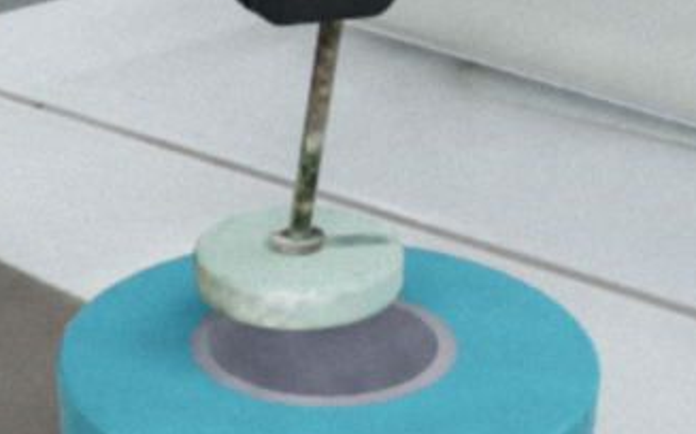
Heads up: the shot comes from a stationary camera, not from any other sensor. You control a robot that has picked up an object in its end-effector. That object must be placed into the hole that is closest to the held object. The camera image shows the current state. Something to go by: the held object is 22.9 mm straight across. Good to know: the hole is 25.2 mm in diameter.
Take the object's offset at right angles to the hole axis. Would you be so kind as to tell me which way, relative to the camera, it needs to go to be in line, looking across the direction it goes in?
Toward the camera
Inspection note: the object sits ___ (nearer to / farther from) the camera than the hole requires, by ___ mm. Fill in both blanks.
Farther from, 3 mm
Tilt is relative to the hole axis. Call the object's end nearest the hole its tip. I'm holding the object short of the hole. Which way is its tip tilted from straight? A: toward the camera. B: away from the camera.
B
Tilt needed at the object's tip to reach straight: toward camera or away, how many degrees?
Toward, 2°
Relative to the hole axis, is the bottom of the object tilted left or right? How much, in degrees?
0°
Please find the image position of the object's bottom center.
x=297, y=283
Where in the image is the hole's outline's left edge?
x=207, y=339
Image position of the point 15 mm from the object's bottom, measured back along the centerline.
x=297, y=157
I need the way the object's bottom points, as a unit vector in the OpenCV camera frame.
[0.06, 0.89, 0.46]
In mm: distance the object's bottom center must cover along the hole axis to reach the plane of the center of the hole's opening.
5 mm
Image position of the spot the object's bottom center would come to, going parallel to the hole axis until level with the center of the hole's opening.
x=297, y=327
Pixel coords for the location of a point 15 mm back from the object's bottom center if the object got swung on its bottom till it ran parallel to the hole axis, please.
x=298, y=155
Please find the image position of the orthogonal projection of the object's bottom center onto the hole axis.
x=322, y=296
